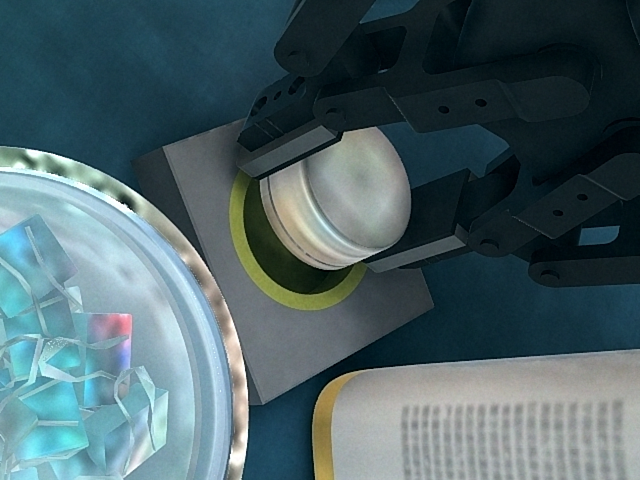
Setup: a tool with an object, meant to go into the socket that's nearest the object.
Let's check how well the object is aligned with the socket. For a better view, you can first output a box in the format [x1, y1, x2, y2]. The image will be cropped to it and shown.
[160, 90, 490, 420]
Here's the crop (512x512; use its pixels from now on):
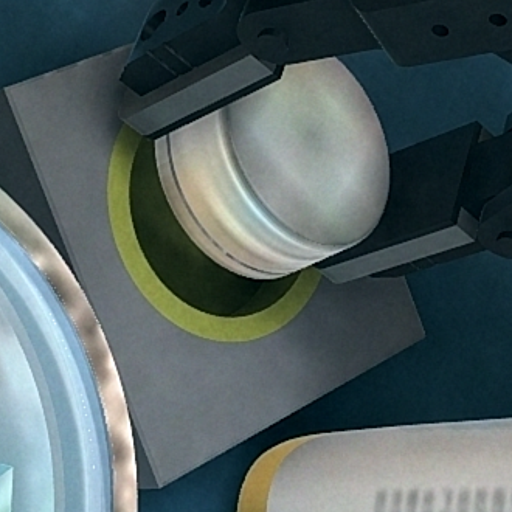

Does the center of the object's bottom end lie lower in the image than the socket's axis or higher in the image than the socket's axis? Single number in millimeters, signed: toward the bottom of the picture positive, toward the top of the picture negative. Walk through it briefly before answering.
Leading end at (242, 172), socket at (225, 204)
Gap along the axis ≈ 4.6 mm
Pushed straight in, it lands at (227, 176)
Its miss has a component of 26.5 px toward the top of the picture
Scale that way ≈ 5.44 px/mm
Offset = 26.5 / 5.44 = 4.9 mm
Answer: -4.9

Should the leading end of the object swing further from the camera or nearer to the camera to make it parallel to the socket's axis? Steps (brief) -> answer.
If it were straight, the object would be seen about 38° from end-on
It's seen about 47° from end-on
Its rear end leans 47 - 38 = 9° further from the camera, so its leading end points nearer to the camera
Answer: further

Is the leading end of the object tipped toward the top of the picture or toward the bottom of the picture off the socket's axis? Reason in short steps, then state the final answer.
Leading end at (242, 172)
10 mm back along its center line: (278, 154)
If it were straight, that would be at (275, 162)
The difference has a component of 7.5 px toward the top of the picture
At about 5.63 px/mm, that's 7.5 / 5.63 = 1.3 mm
Its rear end leans asin(1.3 / 10) = 7° that way, so its leading end points toward the bottom of the picture
Answer: down

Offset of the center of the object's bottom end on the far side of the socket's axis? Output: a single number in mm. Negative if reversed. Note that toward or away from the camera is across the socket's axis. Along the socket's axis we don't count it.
2.2
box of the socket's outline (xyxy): [129, 93, 313, 316]
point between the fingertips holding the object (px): (260, 153)
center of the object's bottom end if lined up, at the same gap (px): (239, 200)
